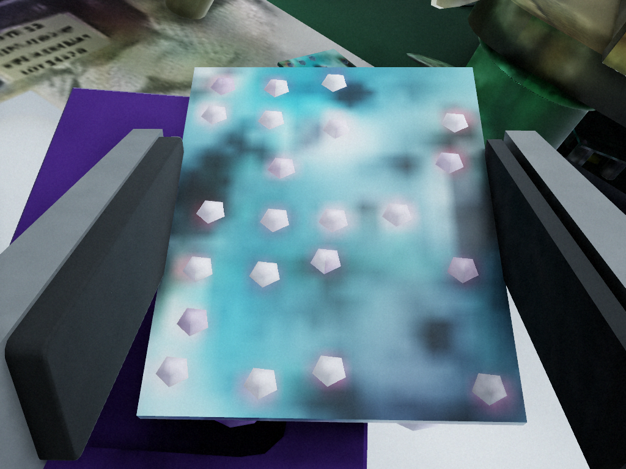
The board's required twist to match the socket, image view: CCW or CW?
CW
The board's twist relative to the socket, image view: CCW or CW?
CCW
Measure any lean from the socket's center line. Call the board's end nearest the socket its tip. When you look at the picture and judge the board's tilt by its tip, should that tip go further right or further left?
The tip should go further left.
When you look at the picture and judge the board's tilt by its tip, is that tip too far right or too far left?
The tip is too far right.
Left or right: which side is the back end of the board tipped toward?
Left
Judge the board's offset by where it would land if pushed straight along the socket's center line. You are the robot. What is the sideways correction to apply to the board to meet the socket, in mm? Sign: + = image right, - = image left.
-22.7 mm
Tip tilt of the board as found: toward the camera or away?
As found, the tip is tilted 2° away from the camera.
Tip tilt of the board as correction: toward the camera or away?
As correction, the tip should be tilted 2° toward the camera.
